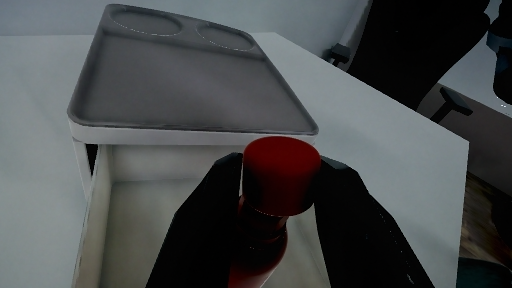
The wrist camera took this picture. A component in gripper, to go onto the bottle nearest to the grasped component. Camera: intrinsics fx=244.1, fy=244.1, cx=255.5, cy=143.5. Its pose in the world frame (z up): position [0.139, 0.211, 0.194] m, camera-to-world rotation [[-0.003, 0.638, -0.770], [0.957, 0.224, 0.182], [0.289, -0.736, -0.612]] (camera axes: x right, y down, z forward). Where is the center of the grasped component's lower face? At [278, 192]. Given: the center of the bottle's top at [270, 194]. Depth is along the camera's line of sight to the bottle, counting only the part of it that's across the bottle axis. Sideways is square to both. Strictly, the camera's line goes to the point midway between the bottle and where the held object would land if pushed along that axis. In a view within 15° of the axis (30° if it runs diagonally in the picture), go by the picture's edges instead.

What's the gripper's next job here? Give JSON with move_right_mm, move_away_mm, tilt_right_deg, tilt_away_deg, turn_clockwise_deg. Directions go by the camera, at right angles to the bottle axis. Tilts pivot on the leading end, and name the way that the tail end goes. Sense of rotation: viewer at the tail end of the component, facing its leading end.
{"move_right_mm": -2.3, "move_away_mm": 5.5, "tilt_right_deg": 19, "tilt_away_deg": -7, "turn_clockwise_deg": 0}
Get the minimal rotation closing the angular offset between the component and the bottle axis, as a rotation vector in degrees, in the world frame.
[-14, 14, 0]
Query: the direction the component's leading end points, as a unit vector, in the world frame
[0.24, 0.24, -0.94]
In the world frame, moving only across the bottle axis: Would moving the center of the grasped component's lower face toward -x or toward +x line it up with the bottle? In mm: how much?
-x, 5.9 mm
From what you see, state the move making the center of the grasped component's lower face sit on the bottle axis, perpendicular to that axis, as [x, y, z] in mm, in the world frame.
[-5.9, 0.2, 0.0]
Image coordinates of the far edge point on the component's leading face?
[288, 174]
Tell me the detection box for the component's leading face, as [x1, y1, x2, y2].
[242, 172, 314, 217]
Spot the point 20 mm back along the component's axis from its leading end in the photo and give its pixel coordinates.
[282, 150]
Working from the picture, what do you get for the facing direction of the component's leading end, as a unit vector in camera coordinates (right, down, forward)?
[-0.04, 0.90, 0.43]
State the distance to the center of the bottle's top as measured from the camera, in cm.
11.7 cm
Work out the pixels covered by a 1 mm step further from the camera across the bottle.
1.6
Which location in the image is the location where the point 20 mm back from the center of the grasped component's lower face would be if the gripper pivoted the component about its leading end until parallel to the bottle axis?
[296, 159]
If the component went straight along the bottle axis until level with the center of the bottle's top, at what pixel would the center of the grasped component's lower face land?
[270, 205]
